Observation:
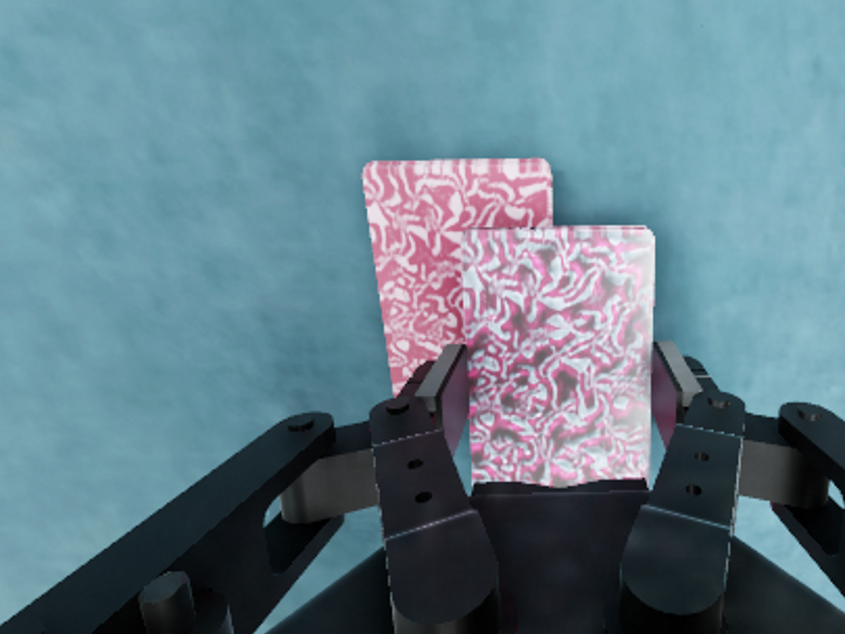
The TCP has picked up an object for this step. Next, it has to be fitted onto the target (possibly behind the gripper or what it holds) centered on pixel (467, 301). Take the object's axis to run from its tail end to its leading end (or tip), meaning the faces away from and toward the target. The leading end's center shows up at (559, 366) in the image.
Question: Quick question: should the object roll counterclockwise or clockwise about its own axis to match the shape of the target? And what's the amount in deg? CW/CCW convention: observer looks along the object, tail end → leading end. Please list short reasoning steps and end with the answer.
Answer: Across its leading end, its midline runs from (468, 368) to (649, 364)
Matched to the target, that would run from (468, 368) to (649, 363)
So it's rolled about 0°
Final answer: 0 deg
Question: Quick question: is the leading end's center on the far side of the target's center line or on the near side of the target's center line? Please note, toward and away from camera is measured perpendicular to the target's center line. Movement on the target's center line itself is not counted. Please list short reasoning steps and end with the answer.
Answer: Leading end at (559, 366), target at (467, 301)
Gap along the axis ≈ 12.9 mm
Pushed straight on, it lands at (559, 347)
Its miss has a component of 24.7 px to the far side
Scale that way ≈ 2.7 px/mm
Offset = 24.7 / 2.7 = 9.1 mm
Final answer: far side
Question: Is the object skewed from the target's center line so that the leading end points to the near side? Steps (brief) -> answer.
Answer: Leading end at (559, 366)
10 mm back along its center line: (559, 378)
If it were straight, that would be at (559, 382)
The difference has a component of 3.8 px to the near side
At about 2.97 px/mm, that's 3.8 / 2.97 = 1.3 mm
Its tail end leans asin(1.3 / 10) = 7° that way, so its leading end points to the far side
Final answer: no
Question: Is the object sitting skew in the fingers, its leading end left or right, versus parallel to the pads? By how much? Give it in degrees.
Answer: Can't tell exactly from this view: somewhere between 25 deg left and 21 deg right. I'd look again from closer, or from another side.
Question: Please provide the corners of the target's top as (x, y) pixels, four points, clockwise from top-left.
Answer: (358, 165), (551, 162), (559, 416), (395, 421)
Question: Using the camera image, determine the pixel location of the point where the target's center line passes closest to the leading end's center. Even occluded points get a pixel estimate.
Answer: (459, 317)
